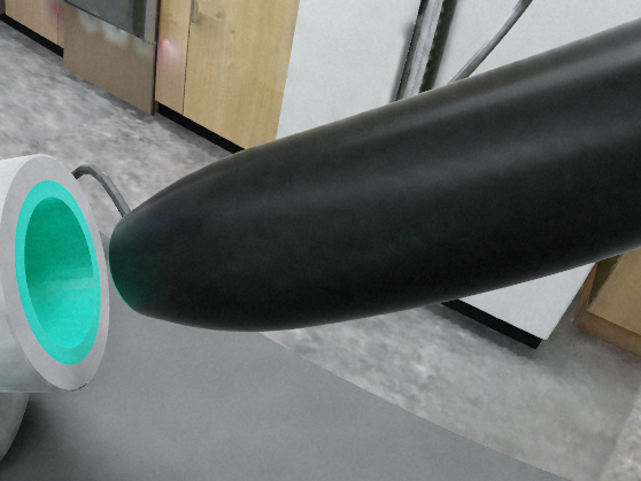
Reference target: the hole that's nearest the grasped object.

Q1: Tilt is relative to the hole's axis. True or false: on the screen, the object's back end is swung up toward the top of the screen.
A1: True
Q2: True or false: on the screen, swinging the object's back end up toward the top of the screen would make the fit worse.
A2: True
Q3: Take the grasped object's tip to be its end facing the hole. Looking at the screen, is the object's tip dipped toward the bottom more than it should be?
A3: Yes
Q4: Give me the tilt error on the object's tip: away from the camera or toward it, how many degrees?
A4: Away from the camera, 20°
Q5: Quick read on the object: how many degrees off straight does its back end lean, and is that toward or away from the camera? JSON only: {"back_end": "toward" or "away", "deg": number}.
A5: {"back_end": "toward", "deg": 20}
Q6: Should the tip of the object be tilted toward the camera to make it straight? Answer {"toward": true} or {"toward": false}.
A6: {"toward": true}
